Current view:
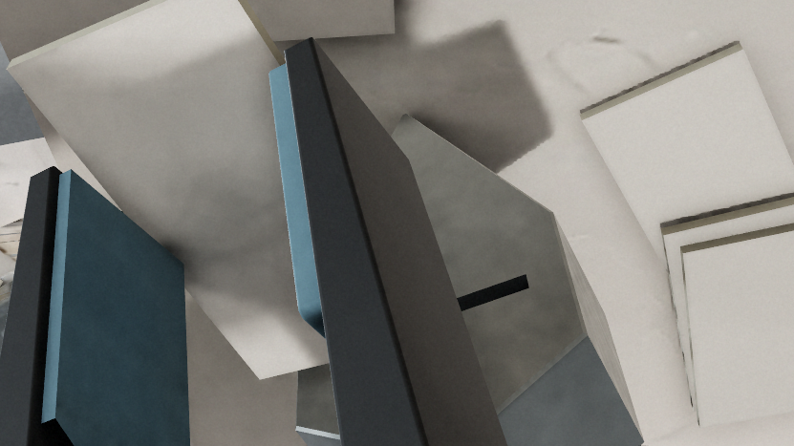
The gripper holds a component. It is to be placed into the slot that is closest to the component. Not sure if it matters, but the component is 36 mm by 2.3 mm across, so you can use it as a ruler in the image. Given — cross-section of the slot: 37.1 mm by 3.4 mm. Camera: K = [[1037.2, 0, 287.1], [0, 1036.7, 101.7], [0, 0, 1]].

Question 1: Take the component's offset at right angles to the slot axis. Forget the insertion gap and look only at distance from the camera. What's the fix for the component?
Move it away from the camera.
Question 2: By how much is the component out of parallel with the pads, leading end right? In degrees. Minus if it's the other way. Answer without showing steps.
-2
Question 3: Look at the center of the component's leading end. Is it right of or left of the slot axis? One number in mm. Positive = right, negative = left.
-13.8
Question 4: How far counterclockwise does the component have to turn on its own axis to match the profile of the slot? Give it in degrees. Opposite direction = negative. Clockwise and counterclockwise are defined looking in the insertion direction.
7
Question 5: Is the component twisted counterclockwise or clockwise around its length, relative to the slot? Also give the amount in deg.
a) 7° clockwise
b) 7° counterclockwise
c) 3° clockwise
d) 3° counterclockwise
a
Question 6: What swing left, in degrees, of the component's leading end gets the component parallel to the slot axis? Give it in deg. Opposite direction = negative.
1
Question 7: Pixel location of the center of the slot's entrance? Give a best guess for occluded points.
(426, 316)
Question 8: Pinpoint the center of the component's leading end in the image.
(352, 352)
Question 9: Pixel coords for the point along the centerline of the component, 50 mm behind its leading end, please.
(196, 138)
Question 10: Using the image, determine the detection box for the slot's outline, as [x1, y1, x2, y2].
[331, 274, 529, 356]
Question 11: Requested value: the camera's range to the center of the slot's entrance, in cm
18.5 cm
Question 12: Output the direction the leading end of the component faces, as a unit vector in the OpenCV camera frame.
[0.48, 0.73, 0.48]
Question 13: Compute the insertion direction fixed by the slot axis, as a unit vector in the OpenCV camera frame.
[0.47, 0.74, 0.48]
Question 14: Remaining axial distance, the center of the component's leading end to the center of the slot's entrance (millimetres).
5.8 mm
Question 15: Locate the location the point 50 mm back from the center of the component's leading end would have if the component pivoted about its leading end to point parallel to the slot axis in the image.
(199, 135)
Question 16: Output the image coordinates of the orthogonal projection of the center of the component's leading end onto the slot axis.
(412, 294)
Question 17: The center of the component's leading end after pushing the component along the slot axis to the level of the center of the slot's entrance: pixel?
(367, 373)
